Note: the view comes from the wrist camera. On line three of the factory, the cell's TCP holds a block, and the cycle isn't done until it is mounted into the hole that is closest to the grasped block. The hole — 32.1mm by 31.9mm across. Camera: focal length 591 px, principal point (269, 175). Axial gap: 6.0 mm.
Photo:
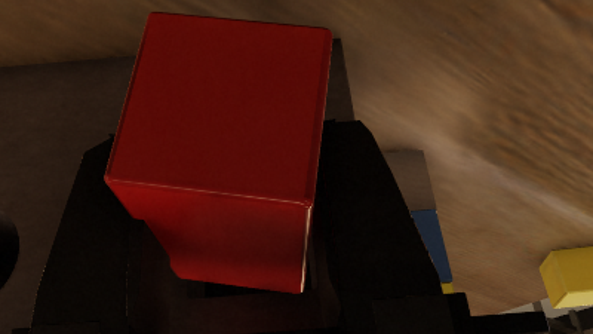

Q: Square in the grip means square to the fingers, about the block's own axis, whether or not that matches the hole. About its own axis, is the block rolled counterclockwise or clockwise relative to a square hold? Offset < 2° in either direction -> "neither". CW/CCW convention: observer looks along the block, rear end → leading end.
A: Clockwise
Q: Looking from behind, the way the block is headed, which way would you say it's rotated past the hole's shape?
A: Clockwise.
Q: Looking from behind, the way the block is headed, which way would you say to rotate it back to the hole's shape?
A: Counterclockwise.
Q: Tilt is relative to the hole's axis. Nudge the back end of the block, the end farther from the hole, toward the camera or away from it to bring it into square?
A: Away from it
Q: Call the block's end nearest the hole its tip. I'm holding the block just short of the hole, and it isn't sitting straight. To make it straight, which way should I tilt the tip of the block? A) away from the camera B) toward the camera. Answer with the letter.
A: B
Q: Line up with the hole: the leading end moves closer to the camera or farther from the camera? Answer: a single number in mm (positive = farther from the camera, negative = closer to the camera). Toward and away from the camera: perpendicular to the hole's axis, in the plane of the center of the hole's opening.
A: +0.5
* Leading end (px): (248, 225)
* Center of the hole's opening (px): (249, 234)
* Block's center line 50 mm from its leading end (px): (229, 133)
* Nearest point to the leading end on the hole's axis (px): (247, 223)
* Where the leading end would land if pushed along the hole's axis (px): (250, 235)
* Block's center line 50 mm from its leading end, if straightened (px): (225, 99)
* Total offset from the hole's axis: 0.6 mm
